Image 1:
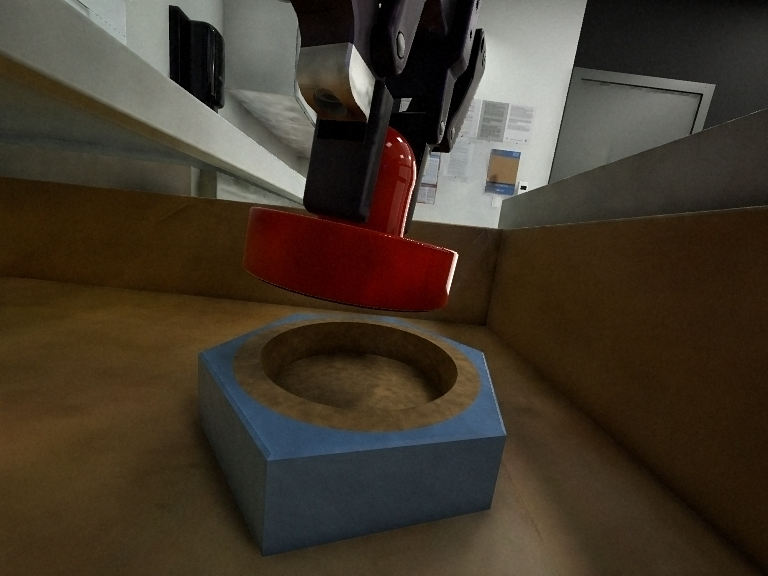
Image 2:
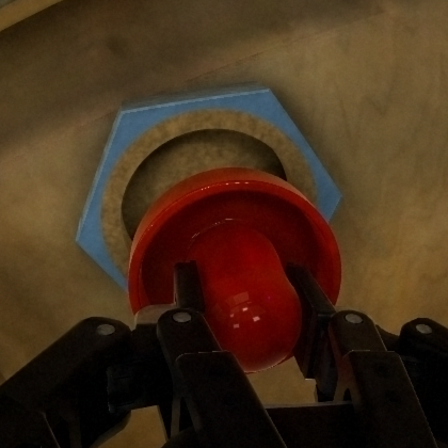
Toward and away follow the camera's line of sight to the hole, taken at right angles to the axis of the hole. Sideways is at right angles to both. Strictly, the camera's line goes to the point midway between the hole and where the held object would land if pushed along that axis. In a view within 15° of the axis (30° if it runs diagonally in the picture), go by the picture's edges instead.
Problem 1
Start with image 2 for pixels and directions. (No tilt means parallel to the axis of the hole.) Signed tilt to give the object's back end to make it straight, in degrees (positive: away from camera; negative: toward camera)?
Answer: +5°
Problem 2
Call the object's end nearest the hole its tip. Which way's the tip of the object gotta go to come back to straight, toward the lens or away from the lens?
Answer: Toward
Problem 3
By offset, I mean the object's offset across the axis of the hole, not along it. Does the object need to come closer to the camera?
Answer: Yes.
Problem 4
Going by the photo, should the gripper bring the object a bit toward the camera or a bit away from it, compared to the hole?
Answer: A bit toward the camera, 7.7 mm.
